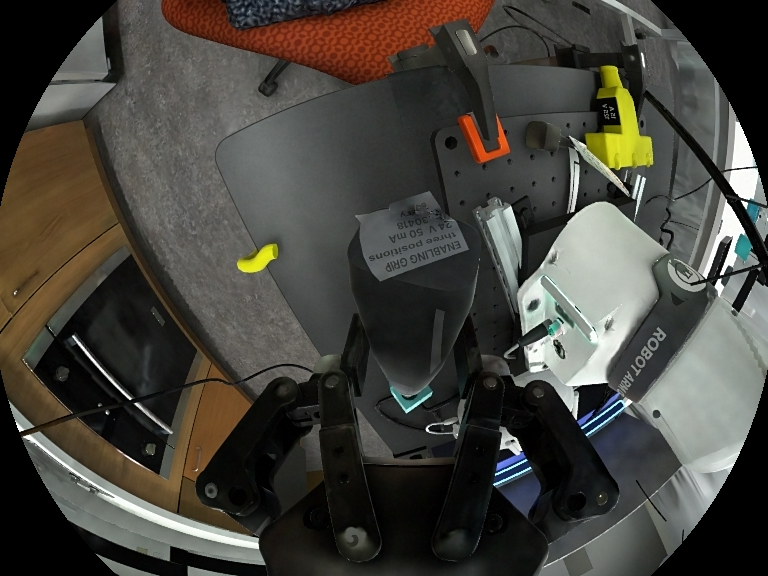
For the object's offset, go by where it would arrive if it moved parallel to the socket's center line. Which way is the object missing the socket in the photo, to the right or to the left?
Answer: It's missing it to the left.

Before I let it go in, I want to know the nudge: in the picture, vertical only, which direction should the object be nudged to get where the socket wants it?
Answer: Up

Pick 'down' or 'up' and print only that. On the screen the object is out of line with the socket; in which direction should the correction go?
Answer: up
